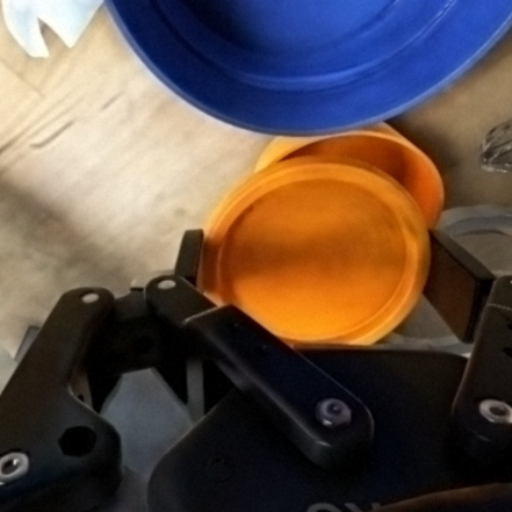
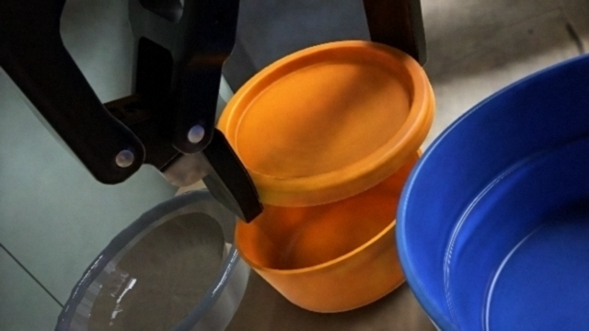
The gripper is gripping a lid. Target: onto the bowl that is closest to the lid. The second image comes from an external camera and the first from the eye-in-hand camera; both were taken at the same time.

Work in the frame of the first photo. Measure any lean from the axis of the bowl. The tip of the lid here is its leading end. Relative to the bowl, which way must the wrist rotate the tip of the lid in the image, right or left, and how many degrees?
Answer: Right, 5.6 degrees
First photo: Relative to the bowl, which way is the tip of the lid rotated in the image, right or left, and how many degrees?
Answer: Left, 5.6 degrees
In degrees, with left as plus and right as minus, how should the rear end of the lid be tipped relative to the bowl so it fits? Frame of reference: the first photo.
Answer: +5.6°
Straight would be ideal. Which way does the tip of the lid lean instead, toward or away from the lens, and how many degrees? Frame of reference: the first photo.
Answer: Away from the lens, 14.9°
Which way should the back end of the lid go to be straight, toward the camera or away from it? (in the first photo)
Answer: Away from the camera, by 14.9°.
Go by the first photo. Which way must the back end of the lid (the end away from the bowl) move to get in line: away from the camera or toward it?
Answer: Away from the camera
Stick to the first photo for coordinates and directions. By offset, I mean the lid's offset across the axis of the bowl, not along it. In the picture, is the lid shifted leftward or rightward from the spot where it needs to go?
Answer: It's shifted leftward.
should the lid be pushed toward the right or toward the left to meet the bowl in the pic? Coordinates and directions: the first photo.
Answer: toward the right
